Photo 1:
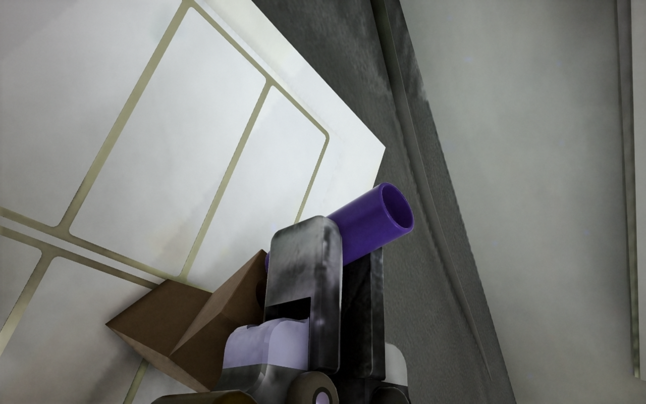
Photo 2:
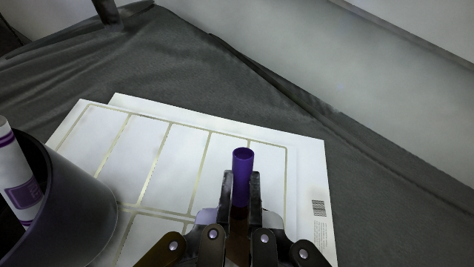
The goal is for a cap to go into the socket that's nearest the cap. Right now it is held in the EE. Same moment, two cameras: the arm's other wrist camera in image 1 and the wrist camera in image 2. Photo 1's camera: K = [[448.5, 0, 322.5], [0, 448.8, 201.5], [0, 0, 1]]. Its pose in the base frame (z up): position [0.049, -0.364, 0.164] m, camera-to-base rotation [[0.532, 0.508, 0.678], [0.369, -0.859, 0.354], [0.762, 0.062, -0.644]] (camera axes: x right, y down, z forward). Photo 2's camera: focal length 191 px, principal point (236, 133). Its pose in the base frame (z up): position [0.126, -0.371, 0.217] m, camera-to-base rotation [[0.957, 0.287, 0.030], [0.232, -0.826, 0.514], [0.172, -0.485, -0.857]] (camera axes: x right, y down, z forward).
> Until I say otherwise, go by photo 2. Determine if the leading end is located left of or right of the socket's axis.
Right
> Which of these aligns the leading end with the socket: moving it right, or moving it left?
Left
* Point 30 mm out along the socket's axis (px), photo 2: (238, 177)
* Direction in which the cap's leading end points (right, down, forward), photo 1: [-0.71, 0.45, 0.54]
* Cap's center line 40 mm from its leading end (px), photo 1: (384, 213)
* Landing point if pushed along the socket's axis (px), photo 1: (275, 276)
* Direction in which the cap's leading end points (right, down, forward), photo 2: [-0.04, 0.86, 0.51]
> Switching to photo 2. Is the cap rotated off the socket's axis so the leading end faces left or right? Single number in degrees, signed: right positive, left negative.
-3
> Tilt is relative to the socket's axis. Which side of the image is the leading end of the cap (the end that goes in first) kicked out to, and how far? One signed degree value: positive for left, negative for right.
3°
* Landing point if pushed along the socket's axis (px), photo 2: (240, 203)
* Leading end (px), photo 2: (239, 199)
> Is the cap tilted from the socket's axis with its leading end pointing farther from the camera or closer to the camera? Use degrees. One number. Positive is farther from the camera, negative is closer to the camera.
8
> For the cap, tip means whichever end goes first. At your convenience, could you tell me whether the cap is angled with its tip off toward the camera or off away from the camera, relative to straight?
Away
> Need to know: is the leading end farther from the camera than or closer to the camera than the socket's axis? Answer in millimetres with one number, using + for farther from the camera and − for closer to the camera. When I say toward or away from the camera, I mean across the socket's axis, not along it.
8.2
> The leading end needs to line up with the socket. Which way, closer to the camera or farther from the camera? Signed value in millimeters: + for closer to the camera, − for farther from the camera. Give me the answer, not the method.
8.2
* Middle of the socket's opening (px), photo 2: (239, 211)
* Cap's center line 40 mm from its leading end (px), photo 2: (243, 158)
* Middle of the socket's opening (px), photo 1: (277, 299)
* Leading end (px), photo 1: (283, 270)
